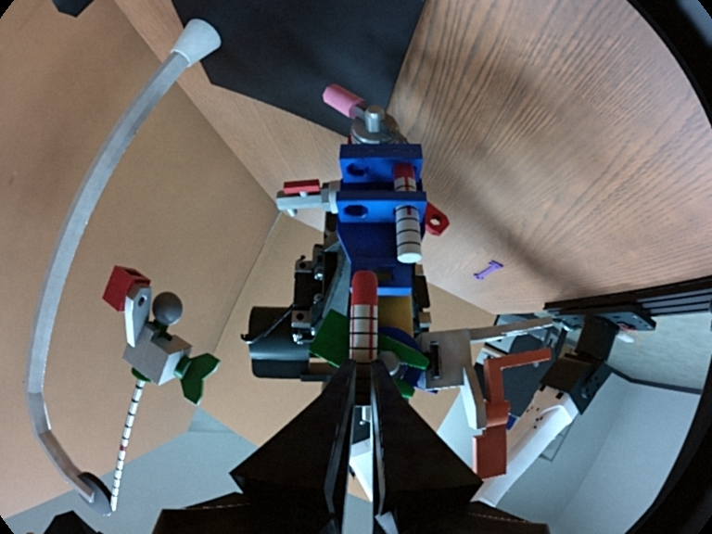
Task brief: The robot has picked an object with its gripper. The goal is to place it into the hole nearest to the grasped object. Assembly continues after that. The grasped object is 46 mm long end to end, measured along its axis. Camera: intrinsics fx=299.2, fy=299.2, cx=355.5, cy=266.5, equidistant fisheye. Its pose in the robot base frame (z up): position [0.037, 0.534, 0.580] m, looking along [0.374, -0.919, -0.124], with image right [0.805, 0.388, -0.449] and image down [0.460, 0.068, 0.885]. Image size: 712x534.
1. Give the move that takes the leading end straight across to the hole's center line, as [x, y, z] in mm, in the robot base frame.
[-0.7, -5.2, 2.3]

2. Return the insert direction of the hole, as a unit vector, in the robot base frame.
[-0.30, -0.35, -0.89]

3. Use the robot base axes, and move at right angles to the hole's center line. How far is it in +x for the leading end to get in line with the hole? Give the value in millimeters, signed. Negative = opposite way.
-0.7

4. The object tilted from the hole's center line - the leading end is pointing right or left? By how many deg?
0°

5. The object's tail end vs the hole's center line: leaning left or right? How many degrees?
0°

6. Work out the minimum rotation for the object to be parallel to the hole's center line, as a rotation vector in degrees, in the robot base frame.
[-3, -2, 2]

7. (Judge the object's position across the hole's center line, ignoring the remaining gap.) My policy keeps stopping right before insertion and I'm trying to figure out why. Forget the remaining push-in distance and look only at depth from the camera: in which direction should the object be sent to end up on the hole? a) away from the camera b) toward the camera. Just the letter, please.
a

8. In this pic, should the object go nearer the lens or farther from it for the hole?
Farther

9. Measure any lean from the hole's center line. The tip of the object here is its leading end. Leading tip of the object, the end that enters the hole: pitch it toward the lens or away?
Away

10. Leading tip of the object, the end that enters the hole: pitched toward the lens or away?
Toward the lens

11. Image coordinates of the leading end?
(364, 272)

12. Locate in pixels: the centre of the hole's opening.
(356, 211)

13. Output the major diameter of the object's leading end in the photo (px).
22 px

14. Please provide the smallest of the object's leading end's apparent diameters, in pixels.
5 px

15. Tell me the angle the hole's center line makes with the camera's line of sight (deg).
60°

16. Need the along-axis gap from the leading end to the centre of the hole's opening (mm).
27.2 mm

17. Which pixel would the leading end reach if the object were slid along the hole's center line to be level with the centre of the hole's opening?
(365, 206)

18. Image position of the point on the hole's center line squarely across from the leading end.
(354, 276)

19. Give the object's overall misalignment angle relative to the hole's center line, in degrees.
4°
